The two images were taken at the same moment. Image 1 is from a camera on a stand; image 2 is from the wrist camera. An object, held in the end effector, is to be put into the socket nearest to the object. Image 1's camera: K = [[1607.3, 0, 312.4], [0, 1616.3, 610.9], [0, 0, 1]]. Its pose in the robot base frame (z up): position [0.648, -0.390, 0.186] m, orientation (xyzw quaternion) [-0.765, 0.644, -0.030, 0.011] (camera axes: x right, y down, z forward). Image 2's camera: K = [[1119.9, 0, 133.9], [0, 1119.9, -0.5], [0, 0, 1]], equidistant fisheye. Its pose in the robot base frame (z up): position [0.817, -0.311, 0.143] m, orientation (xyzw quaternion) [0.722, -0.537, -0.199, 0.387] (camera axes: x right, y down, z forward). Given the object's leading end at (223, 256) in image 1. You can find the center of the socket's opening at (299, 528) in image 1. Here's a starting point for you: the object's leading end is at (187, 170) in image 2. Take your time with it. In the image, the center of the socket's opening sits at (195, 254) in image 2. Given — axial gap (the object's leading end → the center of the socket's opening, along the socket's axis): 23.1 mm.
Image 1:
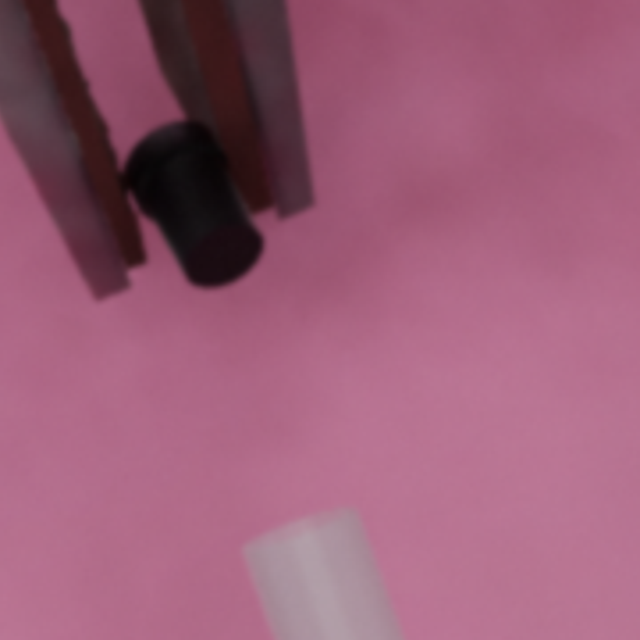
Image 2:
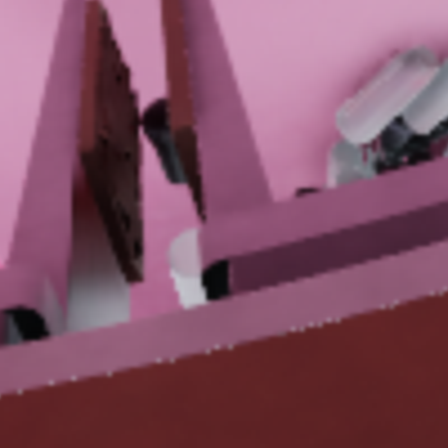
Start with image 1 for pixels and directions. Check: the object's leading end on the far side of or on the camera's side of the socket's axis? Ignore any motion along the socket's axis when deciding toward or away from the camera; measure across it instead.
Far side
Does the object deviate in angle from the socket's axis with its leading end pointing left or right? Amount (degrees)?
Right, 7°
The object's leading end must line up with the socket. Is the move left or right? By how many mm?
Left, 1.8 mm
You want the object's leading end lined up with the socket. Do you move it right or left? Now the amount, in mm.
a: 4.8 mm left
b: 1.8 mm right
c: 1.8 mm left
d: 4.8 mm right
c
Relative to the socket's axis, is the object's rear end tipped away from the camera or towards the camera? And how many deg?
Away, 22°
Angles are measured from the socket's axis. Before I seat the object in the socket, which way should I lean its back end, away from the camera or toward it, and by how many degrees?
Toward the camera, by 22 degrees.
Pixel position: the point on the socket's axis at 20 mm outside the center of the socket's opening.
(212, 290)
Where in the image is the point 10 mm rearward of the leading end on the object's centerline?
(177, 171)
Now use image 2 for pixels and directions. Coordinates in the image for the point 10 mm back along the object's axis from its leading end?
(168, 119)
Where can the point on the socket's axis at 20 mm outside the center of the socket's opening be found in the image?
(180, 198)
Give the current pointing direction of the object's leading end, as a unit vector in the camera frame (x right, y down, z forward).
[0.30, 0.84, 0.46]
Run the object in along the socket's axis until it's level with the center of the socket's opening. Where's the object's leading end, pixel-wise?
(204, 237)
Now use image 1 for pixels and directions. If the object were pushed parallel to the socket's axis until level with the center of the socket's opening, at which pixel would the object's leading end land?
(322, 525)
